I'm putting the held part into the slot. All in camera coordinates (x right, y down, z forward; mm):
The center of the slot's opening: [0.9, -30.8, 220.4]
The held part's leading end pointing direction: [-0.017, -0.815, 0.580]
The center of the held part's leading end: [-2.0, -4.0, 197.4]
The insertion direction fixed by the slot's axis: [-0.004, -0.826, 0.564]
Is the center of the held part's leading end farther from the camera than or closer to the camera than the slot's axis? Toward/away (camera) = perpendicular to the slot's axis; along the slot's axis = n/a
closer

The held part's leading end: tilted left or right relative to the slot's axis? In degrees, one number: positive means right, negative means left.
-1

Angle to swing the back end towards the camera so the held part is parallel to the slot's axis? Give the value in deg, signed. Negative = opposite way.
-1

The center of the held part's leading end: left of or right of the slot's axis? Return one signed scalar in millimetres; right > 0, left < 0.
-3.1
